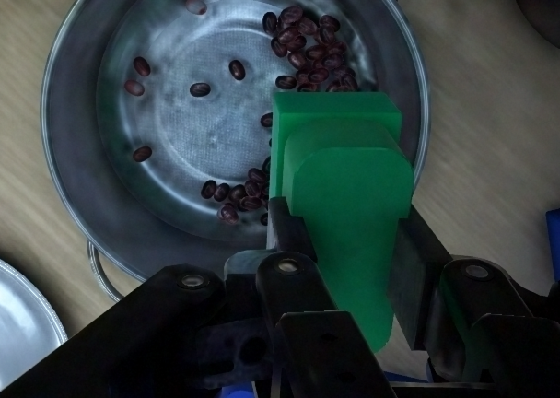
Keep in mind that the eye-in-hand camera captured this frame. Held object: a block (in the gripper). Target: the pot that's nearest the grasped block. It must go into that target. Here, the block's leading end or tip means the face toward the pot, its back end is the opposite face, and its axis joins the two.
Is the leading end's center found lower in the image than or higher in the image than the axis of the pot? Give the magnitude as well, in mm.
19 mm lower
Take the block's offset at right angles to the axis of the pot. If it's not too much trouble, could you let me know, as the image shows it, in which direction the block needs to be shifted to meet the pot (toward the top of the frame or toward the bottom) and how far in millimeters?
Toward the top of the frame, 19 mm
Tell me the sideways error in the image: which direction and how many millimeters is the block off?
Right, 27 mm
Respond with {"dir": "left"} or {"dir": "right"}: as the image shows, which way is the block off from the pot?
{"dir": "right"}
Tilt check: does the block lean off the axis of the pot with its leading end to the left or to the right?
Left
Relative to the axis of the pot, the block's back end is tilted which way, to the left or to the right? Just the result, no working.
Right
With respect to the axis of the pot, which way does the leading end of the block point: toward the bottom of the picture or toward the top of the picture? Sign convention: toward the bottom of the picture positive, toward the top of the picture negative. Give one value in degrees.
-12
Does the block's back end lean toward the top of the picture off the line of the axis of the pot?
No
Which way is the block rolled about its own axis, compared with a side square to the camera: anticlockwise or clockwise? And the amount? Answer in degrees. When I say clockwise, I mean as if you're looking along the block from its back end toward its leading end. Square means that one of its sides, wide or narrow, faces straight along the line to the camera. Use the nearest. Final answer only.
21 deg clockwise
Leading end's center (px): (321, 194)
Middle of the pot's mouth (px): (231, 126)
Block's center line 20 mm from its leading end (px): (332, 226)
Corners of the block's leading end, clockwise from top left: (273, 91), (386, 92), (362, 283), (264, 282)
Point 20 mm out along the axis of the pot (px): (230, 136)
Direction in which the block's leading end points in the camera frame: [0.01, -0.44, 0.90]
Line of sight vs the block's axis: 27 deg
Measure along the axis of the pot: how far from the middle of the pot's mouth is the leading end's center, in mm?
Unclear from nearly end-on: probably 2 to 23 mm. A look from the side would settle it.
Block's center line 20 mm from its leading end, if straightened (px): (329, 212)
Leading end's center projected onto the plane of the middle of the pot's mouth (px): (317, 186)
